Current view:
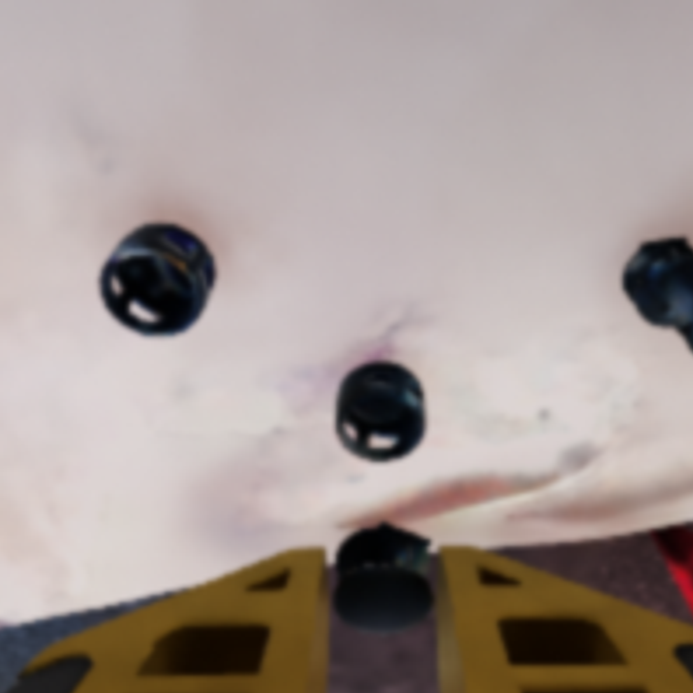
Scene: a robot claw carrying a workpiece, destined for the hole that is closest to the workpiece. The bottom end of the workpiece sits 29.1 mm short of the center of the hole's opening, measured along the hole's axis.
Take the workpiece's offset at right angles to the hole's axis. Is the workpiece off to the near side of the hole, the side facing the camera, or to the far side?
near

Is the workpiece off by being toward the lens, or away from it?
Toward the lens, 2 mm.

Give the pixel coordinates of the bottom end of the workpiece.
x=382, y=557

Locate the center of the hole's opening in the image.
x=380, y=429

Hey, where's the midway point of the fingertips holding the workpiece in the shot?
x=382, y=568

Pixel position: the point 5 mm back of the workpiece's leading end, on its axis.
x=383, y=588

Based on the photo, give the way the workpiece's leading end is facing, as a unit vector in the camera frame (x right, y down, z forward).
[-0.01, -0.53, 0.85]

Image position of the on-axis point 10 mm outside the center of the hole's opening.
x=380, y=469

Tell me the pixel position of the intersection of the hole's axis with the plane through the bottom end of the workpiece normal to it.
x=381, y=565

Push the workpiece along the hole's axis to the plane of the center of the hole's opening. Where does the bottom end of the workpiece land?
x=381, y=422

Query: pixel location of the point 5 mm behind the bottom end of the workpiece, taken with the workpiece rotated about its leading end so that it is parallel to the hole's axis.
x=382, y=588
